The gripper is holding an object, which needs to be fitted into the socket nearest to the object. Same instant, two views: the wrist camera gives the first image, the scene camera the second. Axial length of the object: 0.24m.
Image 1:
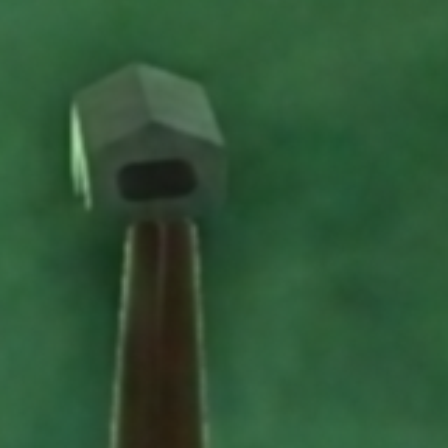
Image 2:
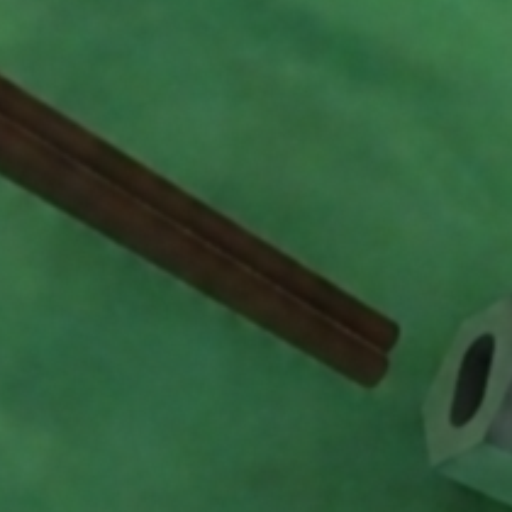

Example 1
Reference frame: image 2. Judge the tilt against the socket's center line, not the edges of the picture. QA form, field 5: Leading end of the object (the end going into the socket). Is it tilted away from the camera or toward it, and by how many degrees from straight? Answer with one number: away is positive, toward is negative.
-3°

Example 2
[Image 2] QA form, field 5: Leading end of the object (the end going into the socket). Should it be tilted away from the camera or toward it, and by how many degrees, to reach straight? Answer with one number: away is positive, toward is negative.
3°

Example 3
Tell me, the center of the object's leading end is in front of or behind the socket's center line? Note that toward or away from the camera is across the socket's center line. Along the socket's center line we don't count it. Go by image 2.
Behind

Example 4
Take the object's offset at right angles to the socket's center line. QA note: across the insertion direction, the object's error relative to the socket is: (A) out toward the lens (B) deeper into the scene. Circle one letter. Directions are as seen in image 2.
B

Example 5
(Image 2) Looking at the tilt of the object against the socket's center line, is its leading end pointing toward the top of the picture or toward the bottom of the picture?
Down

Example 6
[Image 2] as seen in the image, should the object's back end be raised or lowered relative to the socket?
it should be lowered.

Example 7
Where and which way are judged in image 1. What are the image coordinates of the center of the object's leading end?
(162, 229)

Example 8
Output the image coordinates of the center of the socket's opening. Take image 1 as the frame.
(156, 180)

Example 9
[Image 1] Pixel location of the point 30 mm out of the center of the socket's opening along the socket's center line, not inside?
(185, 293)

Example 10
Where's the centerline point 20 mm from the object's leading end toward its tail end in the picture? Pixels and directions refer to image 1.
(160, 309)

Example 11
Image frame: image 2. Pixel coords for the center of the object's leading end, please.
(385, 358)

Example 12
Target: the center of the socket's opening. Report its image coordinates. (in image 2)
(472, 380)

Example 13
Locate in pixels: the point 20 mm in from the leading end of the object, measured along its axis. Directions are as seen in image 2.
(217, 256)

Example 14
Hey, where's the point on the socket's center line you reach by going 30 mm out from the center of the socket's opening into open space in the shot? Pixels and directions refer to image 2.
(210, 258)

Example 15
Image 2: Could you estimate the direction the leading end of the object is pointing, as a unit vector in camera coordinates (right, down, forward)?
[0.80, 0.47, 0.37]

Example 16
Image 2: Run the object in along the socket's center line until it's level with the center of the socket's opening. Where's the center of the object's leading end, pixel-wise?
(452, 389)

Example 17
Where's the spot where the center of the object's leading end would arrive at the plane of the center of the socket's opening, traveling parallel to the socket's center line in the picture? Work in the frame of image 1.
(155, 203)
